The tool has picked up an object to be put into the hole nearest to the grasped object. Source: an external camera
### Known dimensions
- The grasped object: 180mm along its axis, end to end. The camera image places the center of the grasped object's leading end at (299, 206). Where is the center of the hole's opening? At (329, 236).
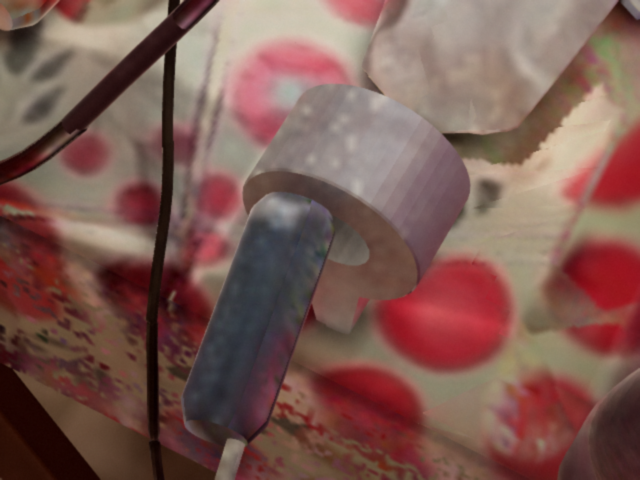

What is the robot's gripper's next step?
Tilt the object's rear end 12° left and 4° towards the camera, pivoting on its leading end. Move the object 11 mm right and 15 mm away from the camera. Then guide it straight in.

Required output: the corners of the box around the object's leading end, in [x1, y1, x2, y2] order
[264, 188, 334, 223]

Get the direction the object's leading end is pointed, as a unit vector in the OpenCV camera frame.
[0.29, -0.88, 0.38]

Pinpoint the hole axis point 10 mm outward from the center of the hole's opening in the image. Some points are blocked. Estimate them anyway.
(311, 266)

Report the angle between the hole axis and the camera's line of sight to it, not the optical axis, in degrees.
63°

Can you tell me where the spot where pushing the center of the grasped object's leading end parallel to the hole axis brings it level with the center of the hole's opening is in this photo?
(308, 191)
